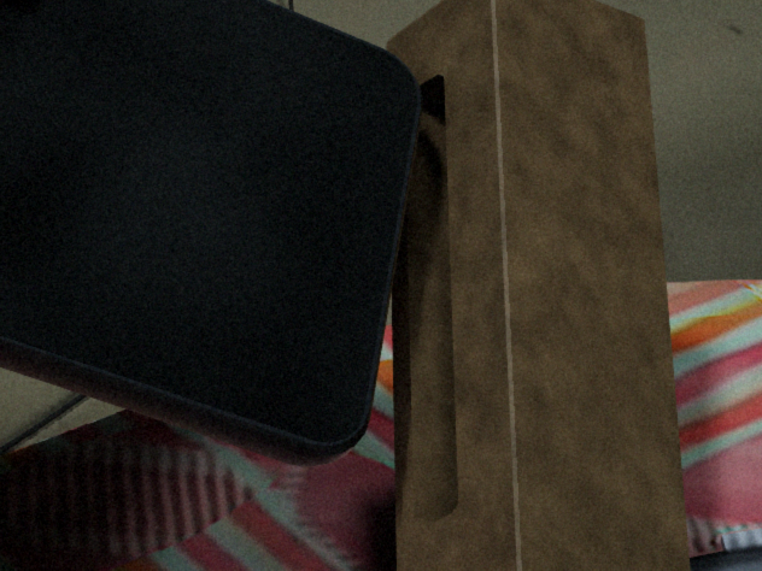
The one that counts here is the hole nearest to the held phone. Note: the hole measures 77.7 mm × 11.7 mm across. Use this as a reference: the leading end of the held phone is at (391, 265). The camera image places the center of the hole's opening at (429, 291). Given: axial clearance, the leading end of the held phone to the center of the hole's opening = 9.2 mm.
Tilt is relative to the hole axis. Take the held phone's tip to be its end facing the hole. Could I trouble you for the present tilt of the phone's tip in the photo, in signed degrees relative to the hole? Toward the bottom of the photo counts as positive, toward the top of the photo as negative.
+6°
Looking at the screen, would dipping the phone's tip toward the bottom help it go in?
No
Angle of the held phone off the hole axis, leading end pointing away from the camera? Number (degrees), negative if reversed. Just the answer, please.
-13
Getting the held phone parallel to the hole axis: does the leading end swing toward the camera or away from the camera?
Away
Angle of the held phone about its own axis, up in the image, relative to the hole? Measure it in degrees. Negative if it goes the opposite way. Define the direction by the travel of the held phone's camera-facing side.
0
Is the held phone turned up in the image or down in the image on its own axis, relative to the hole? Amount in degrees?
0°
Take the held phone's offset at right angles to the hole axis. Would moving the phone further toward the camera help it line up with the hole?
No
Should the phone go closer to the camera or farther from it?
Farther
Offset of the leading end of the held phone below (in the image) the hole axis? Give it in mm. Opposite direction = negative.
-2
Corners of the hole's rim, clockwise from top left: (404, 96), (443, 69), (458, 512), (414, 530)
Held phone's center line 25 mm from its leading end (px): (249, 212)
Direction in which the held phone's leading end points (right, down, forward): [0.87, 0.34, 0.35]
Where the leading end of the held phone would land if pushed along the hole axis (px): (438, 278)
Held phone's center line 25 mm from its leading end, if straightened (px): (257, 230)
